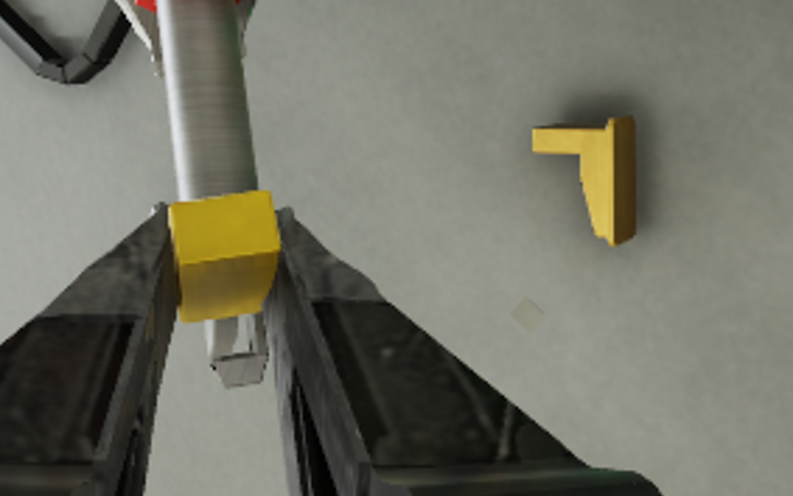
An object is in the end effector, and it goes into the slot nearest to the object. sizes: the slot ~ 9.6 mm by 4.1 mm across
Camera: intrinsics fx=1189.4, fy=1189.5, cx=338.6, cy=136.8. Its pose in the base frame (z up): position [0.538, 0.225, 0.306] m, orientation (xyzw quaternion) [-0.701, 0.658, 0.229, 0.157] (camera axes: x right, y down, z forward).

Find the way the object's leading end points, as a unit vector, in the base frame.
[-0.54, 0.52, -0.67]
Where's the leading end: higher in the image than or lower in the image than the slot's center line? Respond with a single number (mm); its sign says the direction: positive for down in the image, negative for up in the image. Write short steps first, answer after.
Leading end at x=219, y=344, slot at x=235, y=321
Gap along the axis ≈ 4.0 mm
Pushed straight in, it lands at x=218, y=345
Its miss has a component of 24.4 px down in the image
Scale that way ≈ 6.57 px/mm
Offset = 24.4 / 6.57 = 3.7 mm
Answer: 3.7
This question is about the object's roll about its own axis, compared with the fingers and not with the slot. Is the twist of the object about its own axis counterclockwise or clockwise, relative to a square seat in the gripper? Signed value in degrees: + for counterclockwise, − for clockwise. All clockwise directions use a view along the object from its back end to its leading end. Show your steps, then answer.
Across its leading end, its midline runs from x=207, y=346 to x=230, y=342
Square in the fingers, that would run from x=207, y=344 to x=230, y=344
So it's rolled about 10° counterclockwise
Answer: 10
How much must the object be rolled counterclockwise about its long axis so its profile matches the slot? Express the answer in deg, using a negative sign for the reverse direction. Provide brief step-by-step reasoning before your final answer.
Across its leading end, its midline runs from x=207, y=346 to x=230, y=342
Matched to the slot, that would run from x=207, y=345 to x=230, y=342
So it's rolled about 2° counterclockwise
Answer: -2
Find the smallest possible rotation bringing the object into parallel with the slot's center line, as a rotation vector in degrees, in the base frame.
[0, -10, -8]
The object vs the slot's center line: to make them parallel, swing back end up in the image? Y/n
no
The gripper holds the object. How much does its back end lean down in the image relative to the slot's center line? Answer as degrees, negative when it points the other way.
-13
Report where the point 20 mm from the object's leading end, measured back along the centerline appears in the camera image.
x=221, y=302
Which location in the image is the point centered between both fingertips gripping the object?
x=223, y=264
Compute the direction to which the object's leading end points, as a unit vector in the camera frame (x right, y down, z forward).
[-0.10, 0.44, 0.89]
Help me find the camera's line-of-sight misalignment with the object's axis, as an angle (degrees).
16
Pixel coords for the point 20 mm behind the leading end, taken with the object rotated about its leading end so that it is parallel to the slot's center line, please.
x=220, y=335
